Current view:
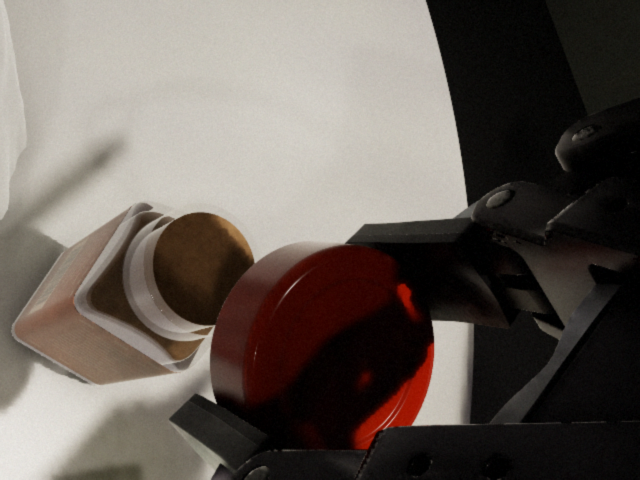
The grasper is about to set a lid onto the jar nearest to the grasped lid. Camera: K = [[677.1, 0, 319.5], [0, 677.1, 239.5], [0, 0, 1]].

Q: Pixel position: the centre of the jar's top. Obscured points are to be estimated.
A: (207, 267)
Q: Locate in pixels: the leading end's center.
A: (307, 348)
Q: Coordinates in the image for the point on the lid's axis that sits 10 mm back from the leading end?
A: (335, 357)
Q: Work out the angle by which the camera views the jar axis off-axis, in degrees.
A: 31°
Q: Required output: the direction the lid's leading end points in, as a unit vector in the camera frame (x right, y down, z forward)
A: [-0.55, -0.04, 0.83]
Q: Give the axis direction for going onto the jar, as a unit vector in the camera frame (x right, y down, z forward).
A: [-0.61, 0.22, 0.76]
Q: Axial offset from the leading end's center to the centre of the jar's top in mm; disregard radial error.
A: 55.6 mm
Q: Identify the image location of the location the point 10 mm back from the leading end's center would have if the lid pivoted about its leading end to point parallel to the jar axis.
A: (338, 343)
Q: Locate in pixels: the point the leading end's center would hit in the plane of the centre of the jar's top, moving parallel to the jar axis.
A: (184, 369)
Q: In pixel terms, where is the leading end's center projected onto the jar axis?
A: (328, 220)
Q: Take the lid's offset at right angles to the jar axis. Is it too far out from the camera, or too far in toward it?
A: Too far in toward the camera, 14.9 mm.
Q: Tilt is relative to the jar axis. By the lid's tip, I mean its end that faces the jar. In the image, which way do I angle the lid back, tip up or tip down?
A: Tip down
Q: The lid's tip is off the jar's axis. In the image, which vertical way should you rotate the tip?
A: Down
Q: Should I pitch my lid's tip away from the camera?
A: No.
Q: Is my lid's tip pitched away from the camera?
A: Yes.
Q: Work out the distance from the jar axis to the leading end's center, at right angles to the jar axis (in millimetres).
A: 29.2 mm
